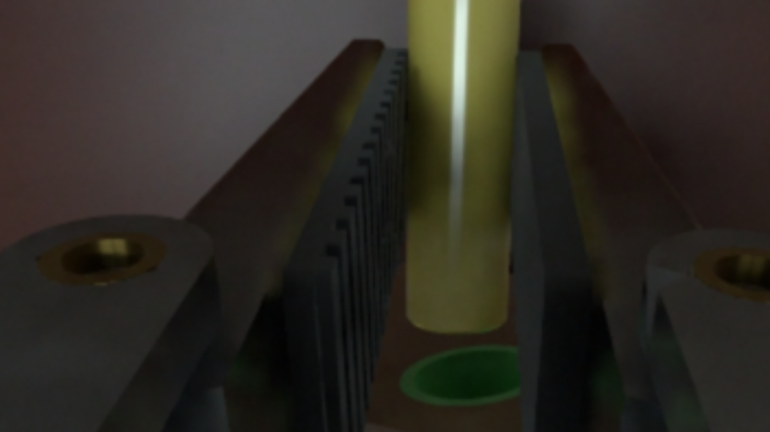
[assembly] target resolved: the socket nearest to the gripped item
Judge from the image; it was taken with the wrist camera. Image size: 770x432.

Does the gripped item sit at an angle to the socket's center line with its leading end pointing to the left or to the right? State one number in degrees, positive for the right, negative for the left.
-8
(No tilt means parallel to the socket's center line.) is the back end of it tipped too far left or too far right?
right
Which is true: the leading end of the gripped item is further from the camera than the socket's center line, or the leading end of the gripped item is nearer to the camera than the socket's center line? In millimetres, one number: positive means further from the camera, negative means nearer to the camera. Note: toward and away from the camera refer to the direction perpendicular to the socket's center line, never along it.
0.4
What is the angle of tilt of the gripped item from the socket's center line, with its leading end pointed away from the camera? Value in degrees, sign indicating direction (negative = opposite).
-2
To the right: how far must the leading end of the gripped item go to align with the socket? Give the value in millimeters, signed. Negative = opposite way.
1.8
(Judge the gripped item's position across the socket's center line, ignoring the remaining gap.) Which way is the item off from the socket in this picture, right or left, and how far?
Left, 1.8 mm
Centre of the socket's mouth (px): [474, 373]
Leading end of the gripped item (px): [456, 329]
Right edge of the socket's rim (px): [535, 366]
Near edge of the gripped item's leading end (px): [458, 344]
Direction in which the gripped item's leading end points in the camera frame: [-0.03, 0.95, 0.31]
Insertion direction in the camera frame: [0.11, 0.93, 0.34]
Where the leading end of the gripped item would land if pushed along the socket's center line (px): [462, 373]
